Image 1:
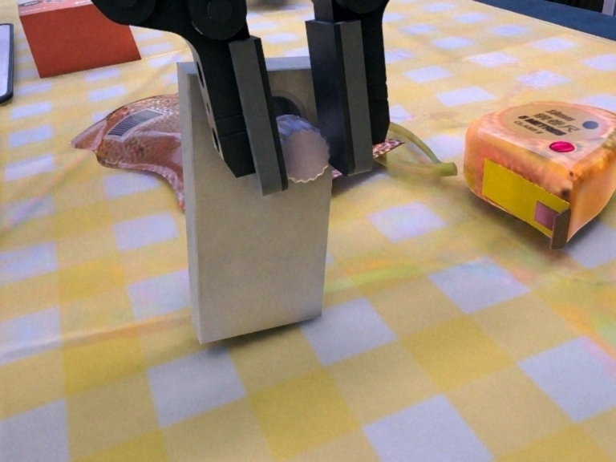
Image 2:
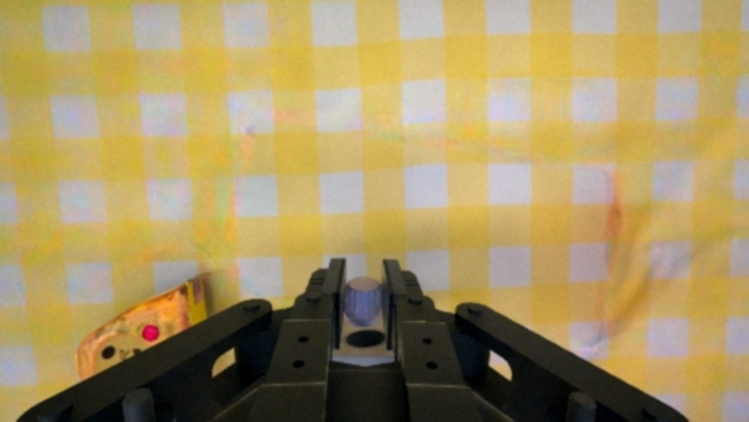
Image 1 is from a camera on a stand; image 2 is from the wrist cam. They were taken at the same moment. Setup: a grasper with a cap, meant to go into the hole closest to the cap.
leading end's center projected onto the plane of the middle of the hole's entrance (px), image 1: (276, 134)

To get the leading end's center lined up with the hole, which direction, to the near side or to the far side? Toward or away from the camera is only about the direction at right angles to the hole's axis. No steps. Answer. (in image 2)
near side
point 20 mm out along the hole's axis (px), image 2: (363, 294)
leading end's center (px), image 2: (363, 316)
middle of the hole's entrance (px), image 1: (273, 126)

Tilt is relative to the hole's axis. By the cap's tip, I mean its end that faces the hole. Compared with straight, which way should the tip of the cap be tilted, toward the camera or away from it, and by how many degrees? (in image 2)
Toward the camera, 13°
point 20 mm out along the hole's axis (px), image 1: (300, 150)
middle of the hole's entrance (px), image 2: (365, 338)
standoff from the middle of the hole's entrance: 9.2 mm
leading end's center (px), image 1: (288, 144)

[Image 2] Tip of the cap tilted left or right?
Left
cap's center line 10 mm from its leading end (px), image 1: (297, 150)
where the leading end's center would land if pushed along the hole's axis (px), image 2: (364, 335)

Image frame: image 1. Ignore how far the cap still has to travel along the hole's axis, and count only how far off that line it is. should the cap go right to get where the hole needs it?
no
